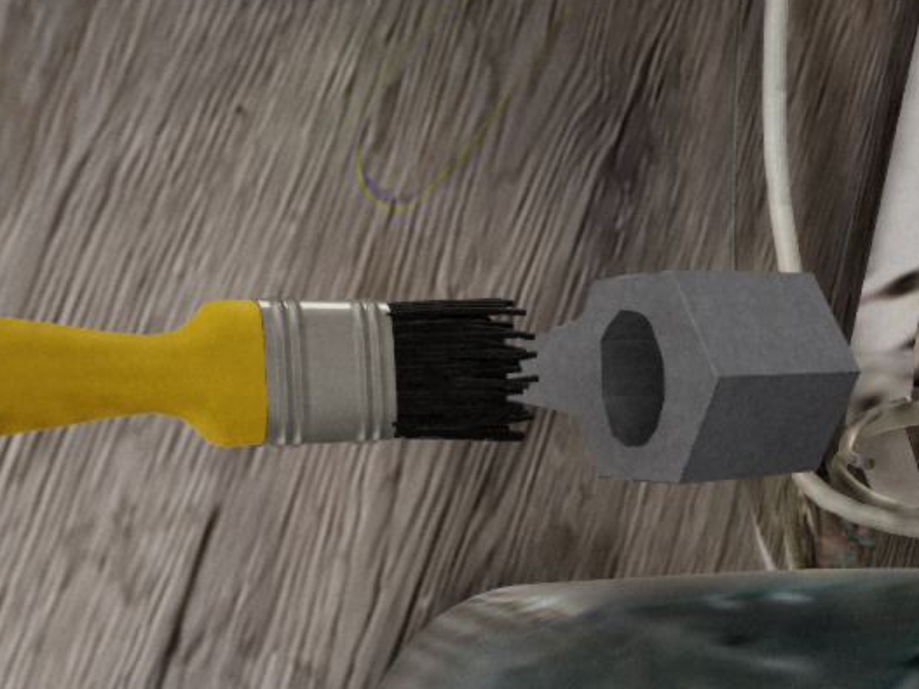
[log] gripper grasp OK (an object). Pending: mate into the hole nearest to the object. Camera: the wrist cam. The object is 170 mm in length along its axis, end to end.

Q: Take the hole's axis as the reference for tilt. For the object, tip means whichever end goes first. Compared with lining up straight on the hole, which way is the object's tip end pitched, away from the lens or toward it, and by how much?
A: Away from the lens, 2°
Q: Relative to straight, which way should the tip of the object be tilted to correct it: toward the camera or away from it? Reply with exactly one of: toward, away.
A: toward
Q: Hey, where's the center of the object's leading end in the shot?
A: (515, 368)
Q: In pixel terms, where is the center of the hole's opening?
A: (632, 378)
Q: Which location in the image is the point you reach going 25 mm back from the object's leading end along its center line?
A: (410, 370)
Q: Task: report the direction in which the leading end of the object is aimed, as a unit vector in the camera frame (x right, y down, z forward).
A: [0.83, -0.02, 0.56]
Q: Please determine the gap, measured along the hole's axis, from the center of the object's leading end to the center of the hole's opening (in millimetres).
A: 30.2
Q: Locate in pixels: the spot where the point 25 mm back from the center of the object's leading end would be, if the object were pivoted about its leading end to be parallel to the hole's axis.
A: (408, 372)
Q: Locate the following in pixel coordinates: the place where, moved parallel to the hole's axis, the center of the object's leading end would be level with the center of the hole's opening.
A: (631, 365)
